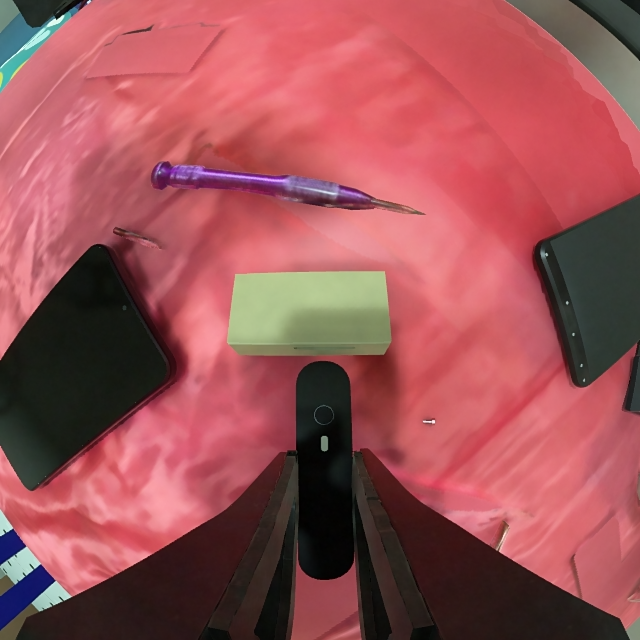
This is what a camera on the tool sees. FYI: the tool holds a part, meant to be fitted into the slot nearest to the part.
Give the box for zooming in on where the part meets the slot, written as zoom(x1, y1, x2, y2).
zoom(180, 310, 470, 600)
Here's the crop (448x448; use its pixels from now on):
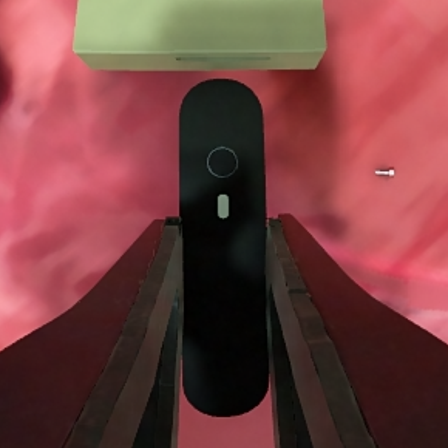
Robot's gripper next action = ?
Move the part 1 mm right and 7 mm toward the camera. Then guide it straight in.
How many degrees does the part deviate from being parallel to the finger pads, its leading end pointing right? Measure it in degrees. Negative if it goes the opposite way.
-0.4
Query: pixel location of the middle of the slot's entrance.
[223, 59]
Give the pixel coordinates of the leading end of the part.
[220, 79]
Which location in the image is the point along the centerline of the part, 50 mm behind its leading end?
[224, 317]
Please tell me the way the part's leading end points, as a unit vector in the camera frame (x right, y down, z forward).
[-0.02, -0.93, 0.37]
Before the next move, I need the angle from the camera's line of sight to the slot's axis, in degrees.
72.6°
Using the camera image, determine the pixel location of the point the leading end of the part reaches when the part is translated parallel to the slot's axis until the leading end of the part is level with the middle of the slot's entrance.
[220, 68]
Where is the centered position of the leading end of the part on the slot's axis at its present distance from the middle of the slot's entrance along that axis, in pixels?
[223, 70]
